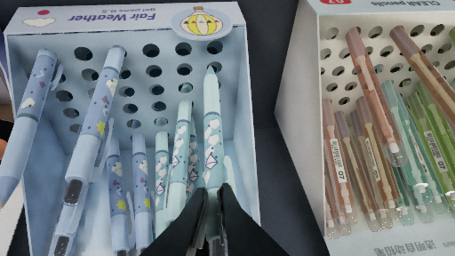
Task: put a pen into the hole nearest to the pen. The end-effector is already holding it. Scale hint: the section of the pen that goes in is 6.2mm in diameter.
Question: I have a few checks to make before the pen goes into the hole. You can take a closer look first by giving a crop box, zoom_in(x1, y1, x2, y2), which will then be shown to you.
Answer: zoom_in(160, 20, 260, 120)
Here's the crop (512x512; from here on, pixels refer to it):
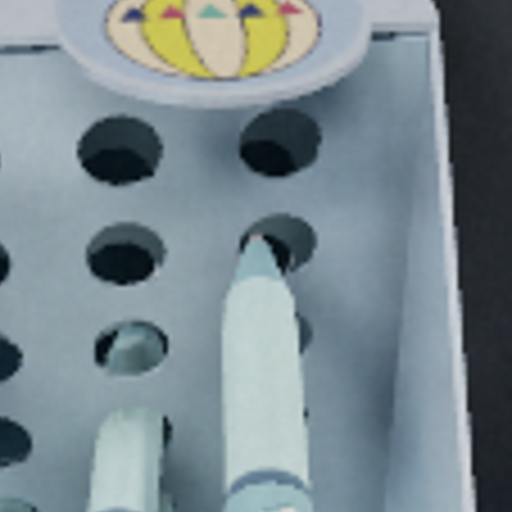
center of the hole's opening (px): [277, 247]
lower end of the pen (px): [256, 240]
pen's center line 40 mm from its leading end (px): [265, 439]
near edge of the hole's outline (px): [269, 215]
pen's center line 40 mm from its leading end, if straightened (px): [303, 423]
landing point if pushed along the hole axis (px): [253, 229]
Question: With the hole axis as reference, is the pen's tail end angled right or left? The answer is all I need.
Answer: left
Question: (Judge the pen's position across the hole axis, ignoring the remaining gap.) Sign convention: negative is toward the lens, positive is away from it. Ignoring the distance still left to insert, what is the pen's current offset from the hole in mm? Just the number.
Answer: -4.3
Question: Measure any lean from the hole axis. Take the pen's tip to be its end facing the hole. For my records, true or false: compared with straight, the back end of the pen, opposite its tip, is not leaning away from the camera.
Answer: False
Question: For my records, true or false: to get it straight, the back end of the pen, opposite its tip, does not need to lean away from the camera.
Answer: True
